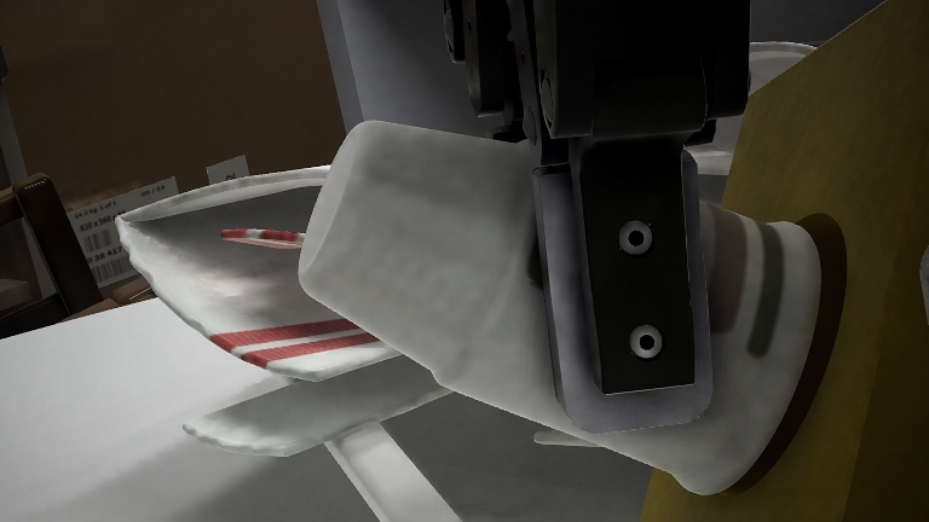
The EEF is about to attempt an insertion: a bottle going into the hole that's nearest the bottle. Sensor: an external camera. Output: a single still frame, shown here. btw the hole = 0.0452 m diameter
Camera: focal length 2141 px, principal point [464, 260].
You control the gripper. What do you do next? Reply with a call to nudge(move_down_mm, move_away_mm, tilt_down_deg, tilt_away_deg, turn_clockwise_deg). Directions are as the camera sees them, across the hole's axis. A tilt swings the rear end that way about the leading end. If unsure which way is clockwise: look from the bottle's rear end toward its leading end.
nudge(-2.1, -0.9, 0, 0, 0)
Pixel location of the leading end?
[751, 361]
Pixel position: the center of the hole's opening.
[770, 353]
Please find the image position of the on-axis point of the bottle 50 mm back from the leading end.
[448, 247]
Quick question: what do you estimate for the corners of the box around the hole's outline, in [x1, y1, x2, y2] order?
[701, 213, 846, 495]
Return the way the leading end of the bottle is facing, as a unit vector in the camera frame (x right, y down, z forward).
[0.92, 0.34, 0.21]
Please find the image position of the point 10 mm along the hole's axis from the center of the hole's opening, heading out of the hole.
[711, 331]
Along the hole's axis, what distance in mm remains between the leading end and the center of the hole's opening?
2.2 mm
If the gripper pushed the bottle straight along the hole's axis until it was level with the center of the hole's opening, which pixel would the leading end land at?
[764, 365]
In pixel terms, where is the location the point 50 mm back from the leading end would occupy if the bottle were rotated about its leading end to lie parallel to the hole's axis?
[447, 248]
